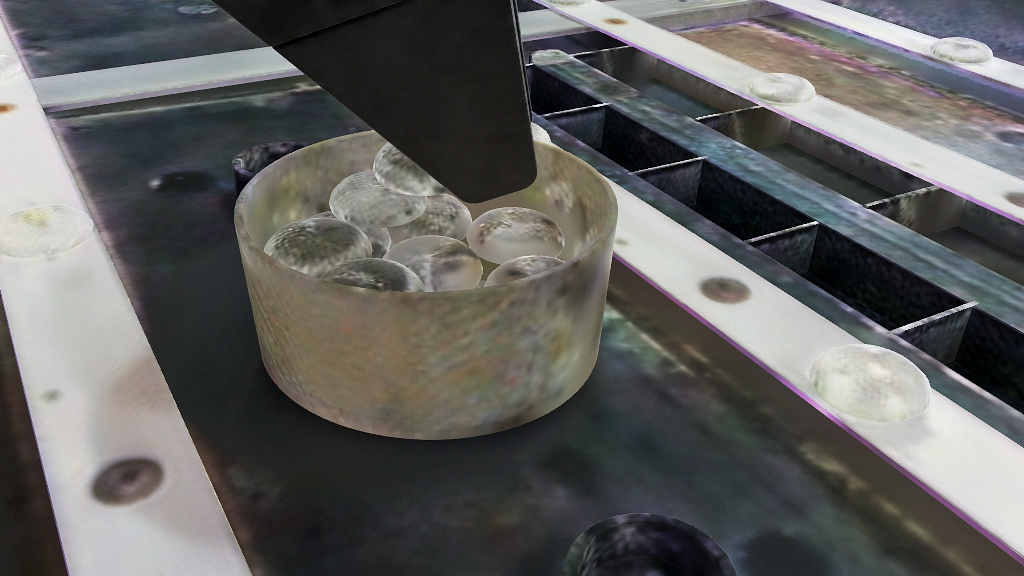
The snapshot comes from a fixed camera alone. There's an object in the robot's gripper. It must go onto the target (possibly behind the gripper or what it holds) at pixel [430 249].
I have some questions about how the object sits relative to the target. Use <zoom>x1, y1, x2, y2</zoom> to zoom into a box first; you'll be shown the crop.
<zoom>340, 100, 540, 300</zoom>
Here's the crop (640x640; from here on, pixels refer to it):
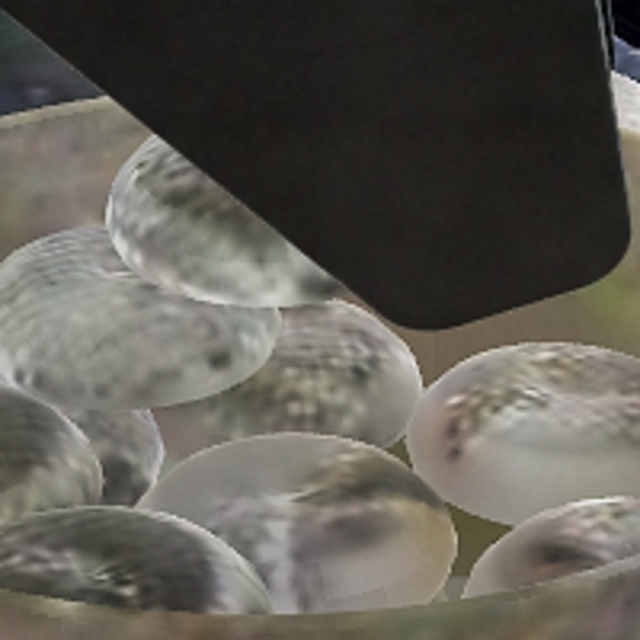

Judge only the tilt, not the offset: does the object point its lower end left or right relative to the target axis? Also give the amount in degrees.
Right, 2 deg

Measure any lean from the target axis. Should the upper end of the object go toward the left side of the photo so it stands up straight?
No

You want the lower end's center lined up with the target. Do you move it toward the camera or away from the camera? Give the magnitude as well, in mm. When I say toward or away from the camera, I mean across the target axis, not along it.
Toward, 3.9 mm

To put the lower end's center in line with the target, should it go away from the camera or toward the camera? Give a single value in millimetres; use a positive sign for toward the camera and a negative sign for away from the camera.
3.9

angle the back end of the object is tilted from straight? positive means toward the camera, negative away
+4°

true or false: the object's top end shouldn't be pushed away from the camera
false
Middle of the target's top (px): [289, 477]
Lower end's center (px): [280, 224]
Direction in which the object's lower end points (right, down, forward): [0.01, 0.82, 0.58]
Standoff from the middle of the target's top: 11.1 mm
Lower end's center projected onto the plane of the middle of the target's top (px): [285, 438]
